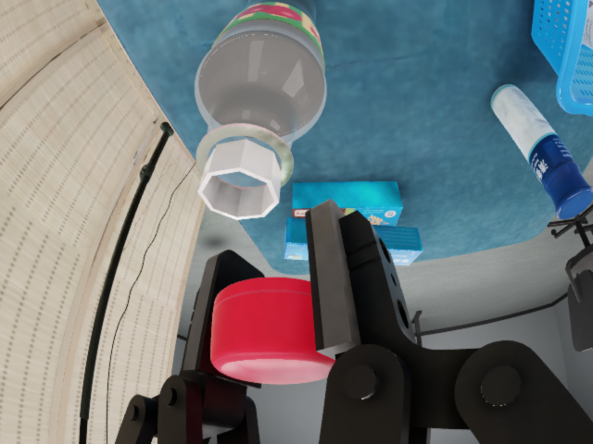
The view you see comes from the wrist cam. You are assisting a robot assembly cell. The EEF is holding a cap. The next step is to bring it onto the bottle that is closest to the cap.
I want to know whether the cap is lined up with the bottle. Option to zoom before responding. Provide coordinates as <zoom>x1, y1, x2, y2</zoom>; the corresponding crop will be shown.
<zoom>110, 90, 410, 390</zoom>
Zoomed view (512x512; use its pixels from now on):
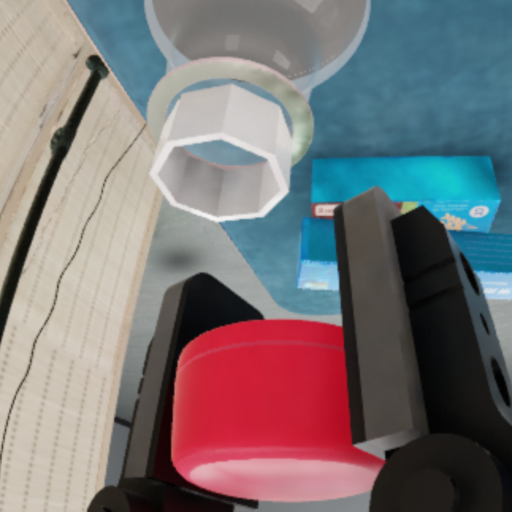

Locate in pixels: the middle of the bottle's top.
(218, 181)

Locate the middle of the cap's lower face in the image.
(286, 375)

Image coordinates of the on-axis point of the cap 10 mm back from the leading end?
(285, 440)

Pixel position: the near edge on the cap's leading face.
(302, 318)

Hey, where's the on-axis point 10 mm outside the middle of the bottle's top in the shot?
(210, 228)

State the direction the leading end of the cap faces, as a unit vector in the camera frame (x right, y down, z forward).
[-0.02, -0.72, 0.69]

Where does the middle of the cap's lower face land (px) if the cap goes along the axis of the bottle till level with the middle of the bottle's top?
(296, 186)

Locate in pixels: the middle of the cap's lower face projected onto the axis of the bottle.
(189, 367)

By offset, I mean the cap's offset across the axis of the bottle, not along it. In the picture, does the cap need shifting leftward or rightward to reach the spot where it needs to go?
It needs shifting leftward.

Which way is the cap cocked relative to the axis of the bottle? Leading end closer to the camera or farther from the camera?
Farther

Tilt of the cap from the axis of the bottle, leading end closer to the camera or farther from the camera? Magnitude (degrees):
10° farther
